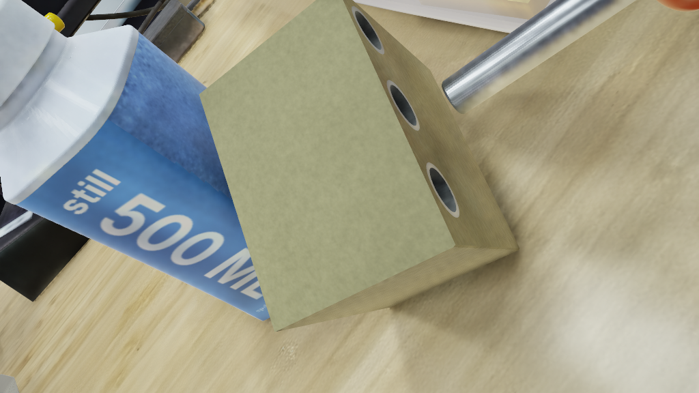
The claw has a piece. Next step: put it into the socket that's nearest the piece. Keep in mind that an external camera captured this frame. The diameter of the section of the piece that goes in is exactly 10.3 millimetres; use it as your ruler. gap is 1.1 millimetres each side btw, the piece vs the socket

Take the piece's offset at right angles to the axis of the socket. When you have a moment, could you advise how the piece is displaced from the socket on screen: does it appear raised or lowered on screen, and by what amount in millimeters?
Lowered, 5.3 mm
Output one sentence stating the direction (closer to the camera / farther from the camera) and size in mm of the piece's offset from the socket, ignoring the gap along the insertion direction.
The piece is 4.2 mm farther from the camera.
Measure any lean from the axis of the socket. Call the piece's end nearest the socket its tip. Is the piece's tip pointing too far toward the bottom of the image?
Yes
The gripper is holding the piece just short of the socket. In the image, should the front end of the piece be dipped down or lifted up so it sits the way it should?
up
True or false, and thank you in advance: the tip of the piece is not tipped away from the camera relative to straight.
False
